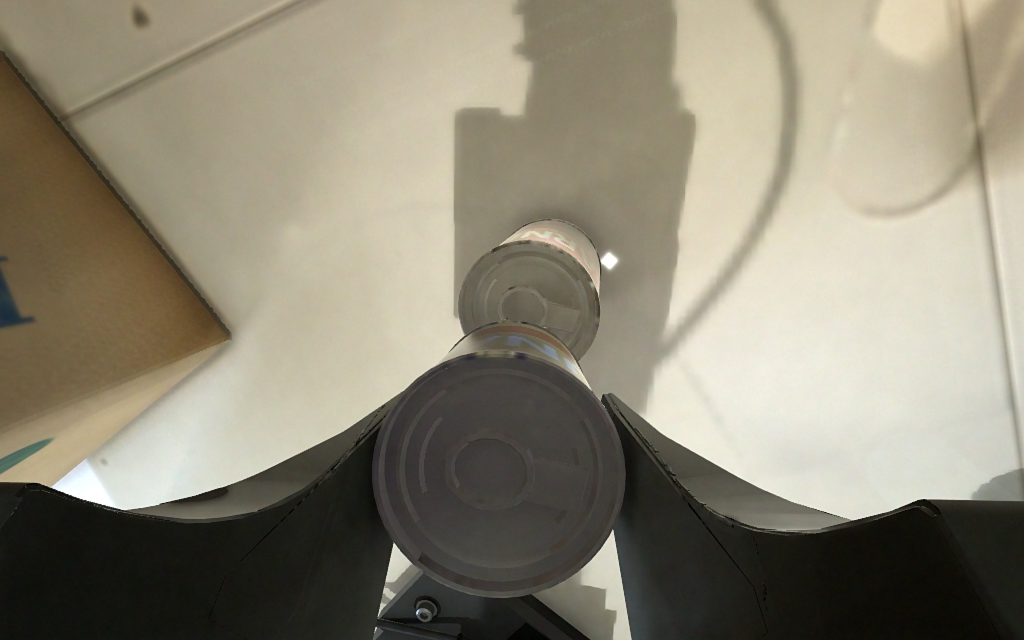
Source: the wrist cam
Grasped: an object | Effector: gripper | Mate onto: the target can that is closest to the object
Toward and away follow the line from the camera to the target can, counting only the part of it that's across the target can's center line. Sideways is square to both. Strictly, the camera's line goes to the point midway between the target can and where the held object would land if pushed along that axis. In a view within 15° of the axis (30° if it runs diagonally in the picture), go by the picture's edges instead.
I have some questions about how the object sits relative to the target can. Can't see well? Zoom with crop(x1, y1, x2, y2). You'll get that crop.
crop(250, 20, 870, 640)
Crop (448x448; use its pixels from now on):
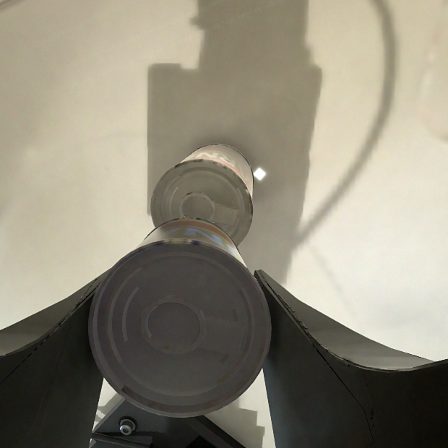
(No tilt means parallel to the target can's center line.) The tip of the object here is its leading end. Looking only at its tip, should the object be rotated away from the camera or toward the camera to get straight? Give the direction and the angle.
Toward the camera, 14.0°
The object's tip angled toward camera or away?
away
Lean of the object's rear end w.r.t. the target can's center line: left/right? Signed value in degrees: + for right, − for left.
+2.5
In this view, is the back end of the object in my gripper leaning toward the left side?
No
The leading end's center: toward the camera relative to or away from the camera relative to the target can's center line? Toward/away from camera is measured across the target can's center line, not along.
away
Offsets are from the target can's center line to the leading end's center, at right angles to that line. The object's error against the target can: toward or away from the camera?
Away
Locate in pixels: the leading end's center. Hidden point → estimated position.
(188, 270)
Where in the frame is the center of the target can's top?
(200, 211)
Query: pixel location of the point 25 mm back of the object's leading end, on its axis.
(186, 282)
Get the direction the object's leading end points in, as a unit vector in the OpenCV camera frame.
[0.03, -0.08, 1.00]
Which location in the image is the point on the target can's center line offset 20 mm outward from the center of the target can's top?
(194, 222)
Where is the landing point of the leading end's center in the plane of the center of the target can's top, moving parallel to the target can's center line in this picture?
(193, 258)
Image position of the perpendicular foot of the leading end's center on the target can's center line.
(196, 220)
